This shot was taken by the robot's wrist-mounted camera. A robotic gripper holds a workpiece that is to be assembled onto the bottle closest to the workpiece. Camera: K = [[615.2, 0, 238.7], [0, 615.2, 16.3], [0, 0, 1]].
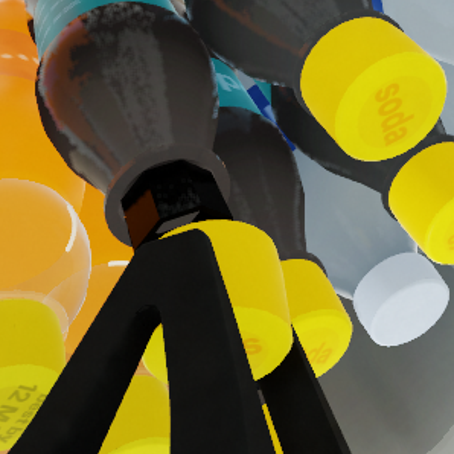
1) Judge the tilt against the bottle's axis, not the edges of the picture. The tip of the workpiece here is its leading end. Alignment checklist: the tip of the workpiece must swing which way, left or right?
left

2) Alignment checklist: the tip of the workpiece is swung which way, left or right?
right

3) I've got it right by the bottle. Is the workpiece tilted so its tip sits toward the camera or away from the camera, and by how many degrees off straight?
Tip toward the camera, 5°

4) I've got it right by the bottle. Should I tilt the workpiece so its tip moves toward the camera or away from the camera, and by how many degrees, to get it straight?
Tip away from the camera, 5°

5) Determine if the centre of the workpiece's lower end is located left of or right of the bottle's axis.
right

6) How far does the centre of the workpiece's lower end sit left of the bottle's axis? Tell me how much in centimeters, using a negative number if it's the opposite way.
-0.33
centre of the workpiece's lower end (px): x=210, y=262
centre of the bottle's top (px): x=187, y=248
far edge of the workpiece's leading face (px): x=224, y=298
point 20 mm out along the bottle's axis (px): x=216, y=328
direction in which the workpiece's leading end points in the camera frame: [-0.12, -0.57, 0.82]
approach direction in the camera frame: [-0.34, -0.43, 0.84]
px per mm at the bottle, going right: 4.8
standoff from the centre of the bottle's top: 0.63 cm
